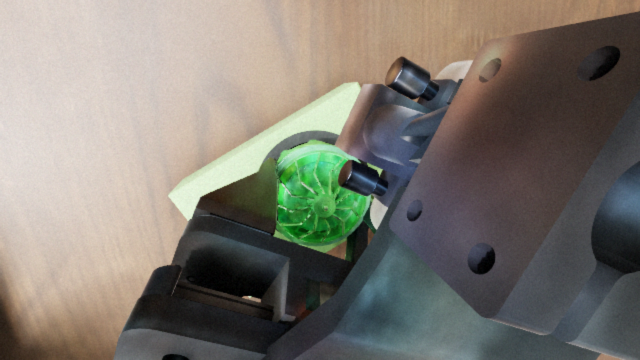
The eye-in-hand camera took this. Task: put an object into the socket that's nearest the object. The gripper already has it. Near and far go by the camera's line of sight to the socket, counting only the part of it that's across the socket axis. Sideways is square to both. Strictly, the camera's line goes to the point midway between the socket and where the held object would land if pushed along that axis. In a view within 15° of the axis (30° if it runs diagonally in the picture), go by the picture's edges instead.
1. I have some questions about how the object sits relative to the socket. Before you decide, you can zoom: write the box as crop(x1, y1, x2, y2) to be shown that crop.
crop(210, 90, 380, 260)
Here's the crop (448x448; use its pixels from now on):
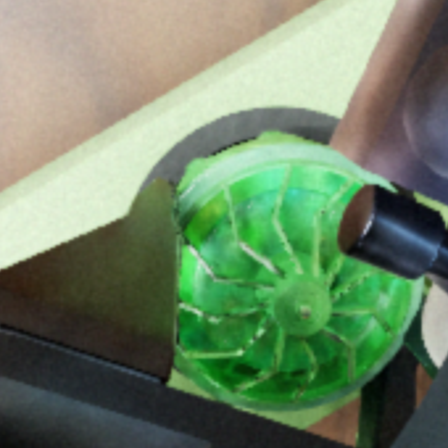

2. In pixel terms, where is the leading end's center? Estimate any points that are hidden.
(271, 251)

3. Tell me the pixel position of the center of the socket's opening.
(276, 260)

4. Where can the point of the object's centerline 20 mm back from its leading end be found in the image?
(288, 281)

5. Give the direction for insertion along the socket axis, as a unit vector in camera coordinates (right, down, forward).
[-0.16, -0.27, 0.95]

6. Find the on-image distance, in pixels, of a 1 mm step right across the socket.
4.8

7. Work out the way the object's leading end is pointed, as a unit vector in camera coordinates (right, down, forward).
[-0.17, -0.27, 0.95]

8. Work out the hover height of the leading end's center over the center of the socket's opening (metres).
0.0021

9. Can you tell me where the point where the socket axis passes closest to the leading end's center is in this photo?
(278, 263)

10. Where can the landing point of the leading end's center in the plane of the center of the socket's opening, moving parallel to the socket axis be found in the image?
(270, 248)

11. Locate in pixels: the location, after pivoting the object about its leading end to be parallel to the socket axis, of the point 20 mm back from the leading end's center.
(286, 282)

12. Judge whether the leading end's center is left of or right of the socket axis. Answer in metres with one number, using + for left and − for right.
0.0001

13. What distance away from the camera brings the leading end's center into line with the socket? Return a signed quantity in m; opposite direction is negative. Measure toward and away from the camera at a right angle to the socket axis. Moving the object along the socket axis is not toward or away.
0.0030

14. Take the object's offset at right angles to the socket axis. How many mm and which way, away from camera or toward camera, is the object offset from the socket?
3.0 mm toward the camera.

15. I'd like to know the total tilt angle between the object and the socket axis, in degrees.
1
